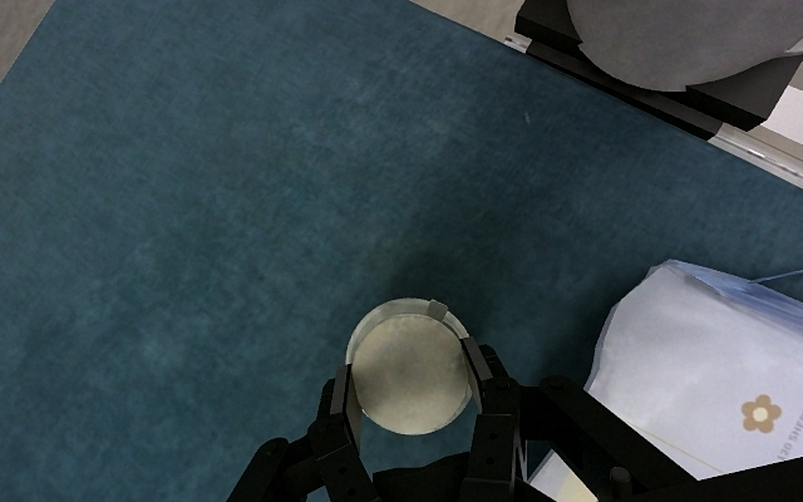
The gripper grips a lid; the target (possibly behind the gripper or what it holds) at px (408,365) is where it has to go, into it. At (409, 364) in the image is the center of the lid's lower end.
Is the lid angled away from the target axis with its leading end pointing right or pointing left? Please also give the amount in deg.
10° left

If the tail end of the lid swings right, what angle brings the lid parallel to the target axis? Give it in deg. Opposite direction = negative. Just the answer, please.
-10

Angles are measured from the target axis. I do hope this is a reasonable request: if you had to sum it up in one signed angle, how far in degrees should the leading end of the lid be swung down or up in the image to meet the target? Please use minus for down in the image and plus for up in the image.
-4°

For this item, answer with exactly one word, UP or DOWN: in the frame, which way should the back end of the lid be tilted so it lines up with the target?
UP

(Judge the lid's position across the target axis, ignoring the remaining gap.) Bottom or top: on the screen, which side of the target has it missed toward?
top

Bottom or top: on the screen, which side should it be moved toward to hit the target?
bottom

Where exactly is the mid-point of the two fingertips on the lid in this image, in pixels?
(410, 371)

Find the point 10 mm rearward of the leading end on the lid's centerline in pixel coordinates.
(409, 369)

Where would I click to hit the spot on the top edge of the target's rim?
(408, 303)

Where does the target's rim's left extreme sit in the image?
(349, 363)

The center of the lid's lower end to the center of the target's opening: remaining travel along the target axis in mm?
Can't tell exactly from nearly end-on: about 0 to 21 mm. A look from the side would help.

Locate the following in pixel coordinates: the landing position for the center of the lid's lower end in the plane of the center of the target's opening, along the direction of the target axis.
(414, 359)
